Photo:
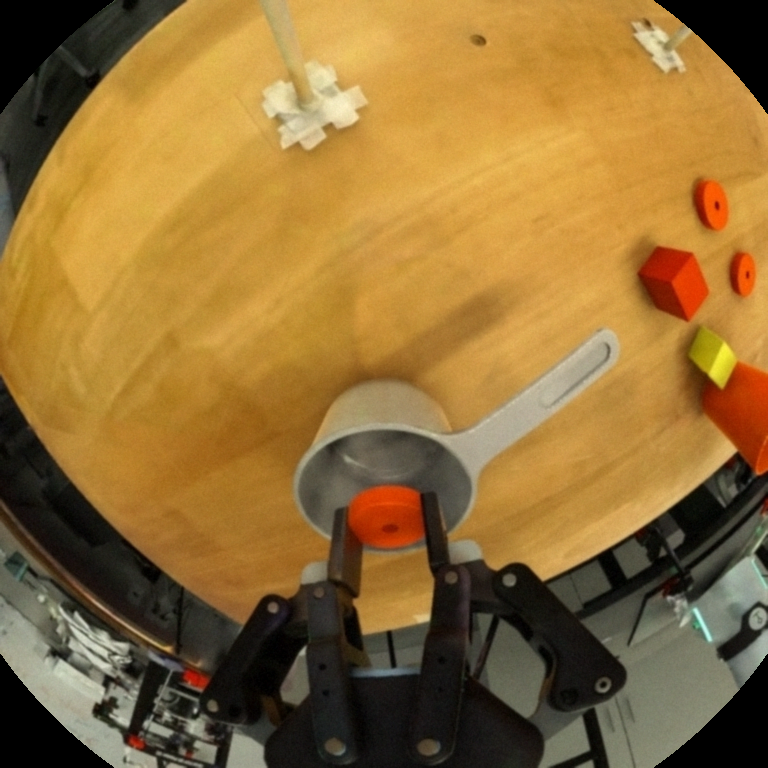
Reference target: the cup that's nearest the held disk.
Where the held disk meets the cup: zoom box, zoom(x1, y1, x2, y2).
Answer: zoom(210, 280, 560, 630)
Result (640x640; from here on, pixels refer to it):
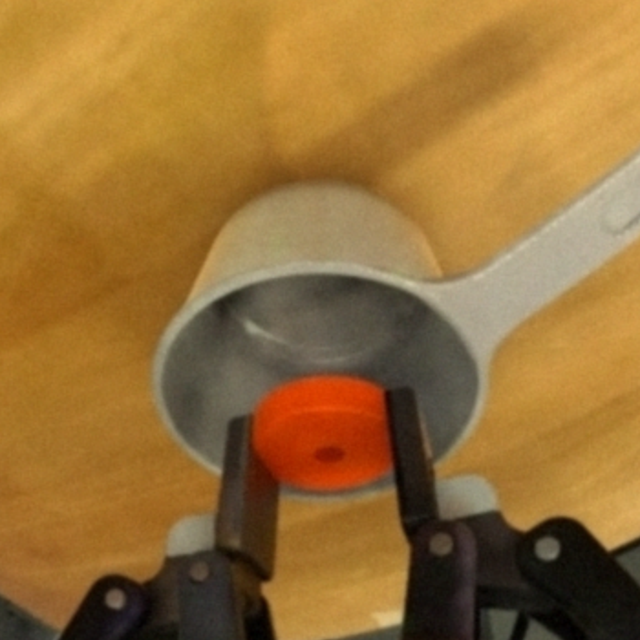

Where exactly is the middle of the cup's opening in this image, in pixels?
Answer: (320, 406)

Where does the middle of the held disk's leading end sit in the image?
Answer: (326, 421)

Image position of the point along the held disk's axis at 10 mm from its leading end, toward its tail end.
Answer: (328, 454)

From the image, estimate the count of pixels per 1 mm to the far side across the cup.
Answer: 2.7

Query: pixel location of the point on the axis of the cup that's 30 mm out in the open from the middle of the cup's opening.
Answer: (319, 502)

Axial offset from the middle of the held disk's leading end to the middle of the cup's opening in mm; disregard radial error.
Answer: 4.2 mm

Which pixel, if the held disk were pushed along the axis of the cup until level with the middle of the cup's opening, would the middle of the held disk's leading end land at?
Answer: (326, 409)

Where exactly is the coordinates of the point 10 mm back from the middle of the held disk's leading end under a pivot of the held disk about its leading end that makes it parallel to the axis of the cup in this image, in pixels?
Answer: (327, 451)

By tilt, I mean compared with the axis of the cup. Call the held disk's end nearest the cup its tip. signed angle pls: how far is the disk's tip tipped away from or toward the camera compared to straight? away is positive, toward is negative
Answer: -7°

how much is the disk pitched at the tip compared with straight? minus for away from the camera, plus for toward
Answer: +7°
